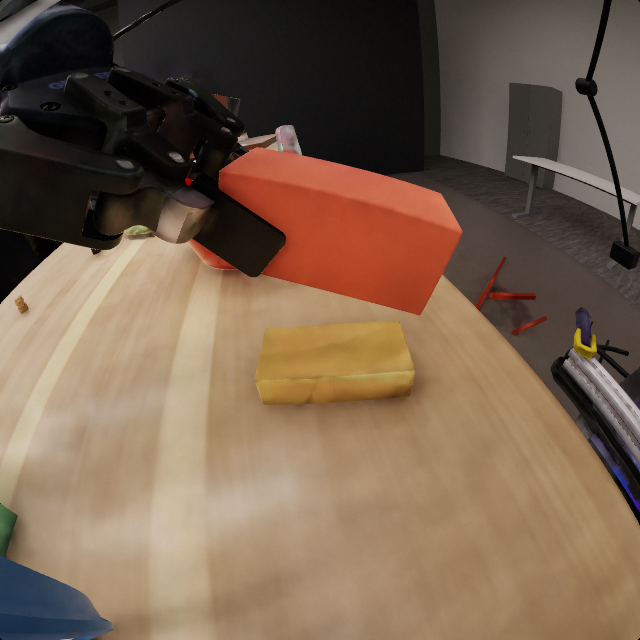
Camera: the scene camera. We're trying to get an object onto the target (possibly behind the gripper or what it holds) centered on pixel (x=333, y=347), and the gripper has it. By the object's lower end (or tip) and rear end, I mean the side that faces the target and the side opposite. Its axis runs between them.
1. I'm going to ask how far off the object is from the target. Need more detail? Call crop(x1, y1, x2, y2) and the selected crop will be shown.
crop(160, 100, 500, 440)
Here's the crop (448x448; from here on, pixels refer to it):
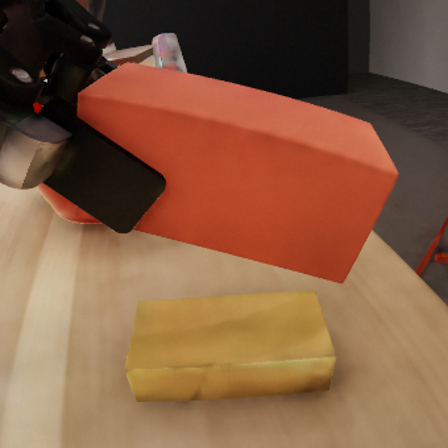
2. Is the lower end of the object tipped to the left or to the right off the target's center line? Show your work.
Lower end at (217, 215)
30 mm back along its center line: (239, 123)
If it were straight, that would be at (208, 118)
The difference has a component of 30.5 px to the right
At about 3.75 px/mm, that's 30.5 / 3.75 = 8.1 mm
Its rear end leans asin(8.1 / 30) = 16° that way, so its lower end points to the left
Final answer: left
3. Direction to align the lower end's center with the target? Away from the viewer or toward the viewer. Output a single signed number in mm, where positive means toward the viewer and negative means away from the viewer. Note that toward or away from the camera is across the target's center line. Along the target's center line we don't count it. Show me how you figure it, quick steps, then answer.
Lower end at (217, 215), target at (228, 326)
Gap along the axis ≈ 45.2 mm
Pushed straight on, it lands at (226, 326)
Its miss has a component of 0.0 px toward the viewer
Scale that way ≈ 1.84 px/mm
Offset = 0.0 / 1.84 = 0.0 mm
Final answer: 0.0
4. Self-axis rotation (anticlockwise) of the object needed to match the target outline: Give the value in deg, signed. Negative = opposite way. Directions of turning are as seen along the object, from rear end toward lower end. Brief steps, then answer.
Across its lower end, its midline runs from (97, 187) to (336, 247)
Matched to the target, that would run from (91, 196) to (334, 237)
So it's rolled about 8° clockwise
Final answer: +8
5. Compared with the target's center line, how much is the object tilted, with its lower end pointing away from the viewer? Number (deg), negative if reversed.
+7
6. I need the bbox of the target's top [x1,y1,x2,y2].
[122, 288, 338, 370]
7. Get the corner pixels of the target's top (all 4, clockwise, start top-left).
(137, 299), (316, 288), (338, 357), (122, 370)
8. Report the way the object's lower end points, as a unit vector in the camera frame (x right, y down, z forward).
[-0.19, 0.71, 0.68]
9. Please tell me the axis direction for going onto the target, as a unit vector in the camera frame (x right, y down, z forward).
[0.09, 0.79, 0.60]
